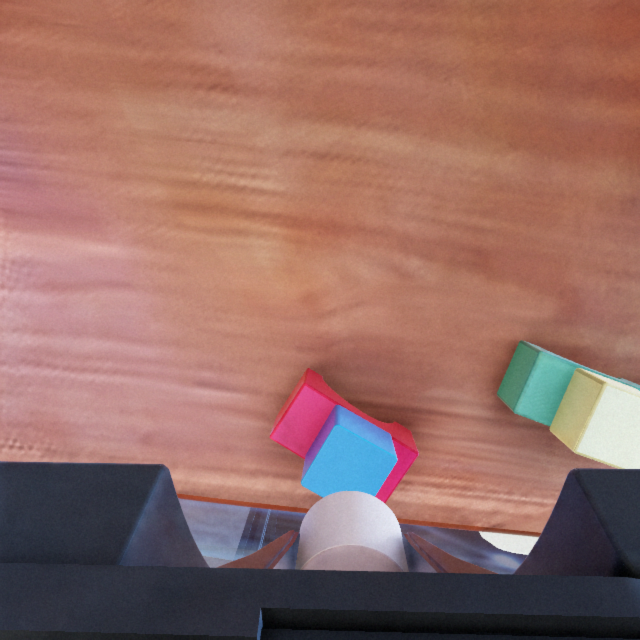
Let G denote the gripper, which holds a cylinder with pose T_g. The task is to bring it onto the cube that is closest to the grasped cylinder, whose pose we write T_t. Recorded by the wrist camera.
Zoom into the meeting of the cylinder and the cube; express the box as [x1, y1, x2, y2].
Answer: [210, 330, 520, 640]
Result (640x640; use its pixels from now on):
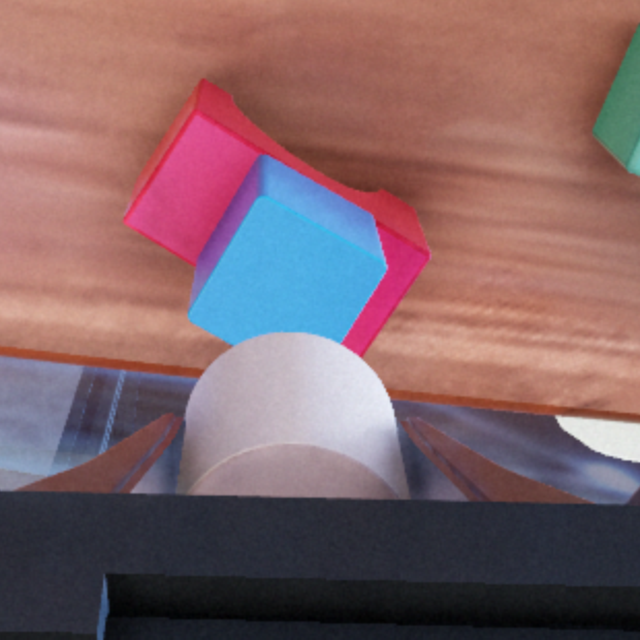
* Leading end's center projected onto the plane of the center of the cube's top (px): (283, 247)
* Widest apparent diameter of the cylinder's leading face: 212 px
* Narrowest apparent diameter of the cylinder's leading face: 198 px
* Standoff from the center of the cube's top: 69.7 mm
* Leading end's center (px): (289, 431)
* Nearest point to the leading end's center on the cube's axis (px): (294, 494)
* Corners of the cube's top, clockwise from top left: (260, 191), (390, 265), (312, 391), (183, 319)
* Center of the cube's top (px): (286, 292)
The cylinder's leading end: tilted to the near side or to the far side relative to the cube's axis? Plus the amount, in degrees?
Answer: Far side, 1°
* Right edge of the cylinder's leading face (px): (395, 429)
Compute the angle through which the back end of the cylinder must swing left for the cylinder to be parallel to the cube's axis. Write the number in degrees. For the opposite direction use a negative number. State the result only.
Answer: 0
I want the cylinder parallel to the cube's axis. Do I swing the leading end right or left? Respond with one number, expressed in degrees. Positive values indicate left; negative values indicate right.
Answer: 0
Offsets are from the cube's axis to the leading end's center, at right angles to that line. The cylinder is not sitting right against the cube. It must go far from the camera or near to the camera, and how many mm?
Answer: Far from the camera, by 9.1 mm.
